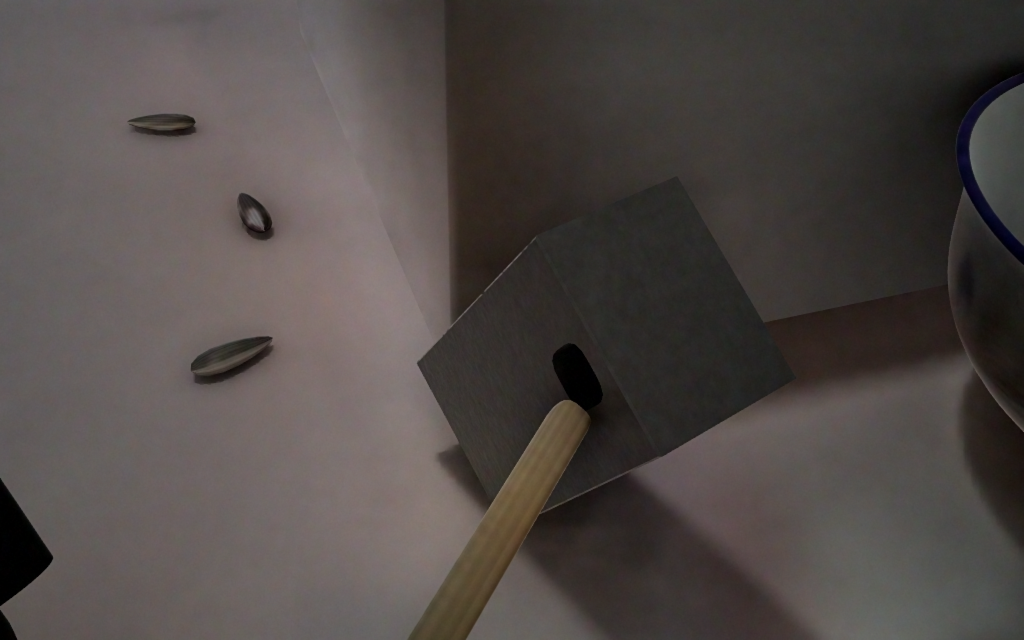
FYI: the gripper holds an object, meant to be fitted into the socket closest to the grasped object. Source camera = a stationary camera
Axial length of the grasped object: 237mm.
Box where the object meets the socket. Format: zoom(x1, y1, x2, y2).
zoom(460, 330, 680, 550)
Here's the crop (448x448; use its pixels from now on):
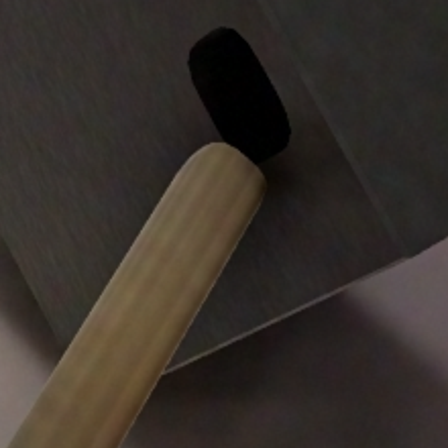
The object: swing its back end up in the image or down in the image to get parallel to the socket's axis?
Up
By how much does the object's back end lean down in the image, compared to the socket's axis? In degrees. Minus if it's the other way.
24
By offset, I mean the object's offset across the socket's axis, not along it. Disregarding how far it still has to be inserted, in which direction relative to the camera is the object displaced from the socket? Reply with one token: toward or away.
away
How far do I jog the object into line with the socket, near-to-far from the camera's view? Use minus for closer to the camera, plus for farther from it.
-2.6 mm
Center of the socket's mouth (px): (238, 96)
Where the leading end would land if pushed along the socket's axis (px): (251, 156)
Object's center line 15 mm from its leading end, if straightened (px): (92, 240)
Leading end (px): (232, 166)
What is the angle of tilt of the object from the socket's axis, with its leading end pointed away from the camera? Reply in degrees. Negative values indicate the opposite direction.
14
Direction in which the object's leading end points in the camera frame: [0.44, -0.62, 0.65]
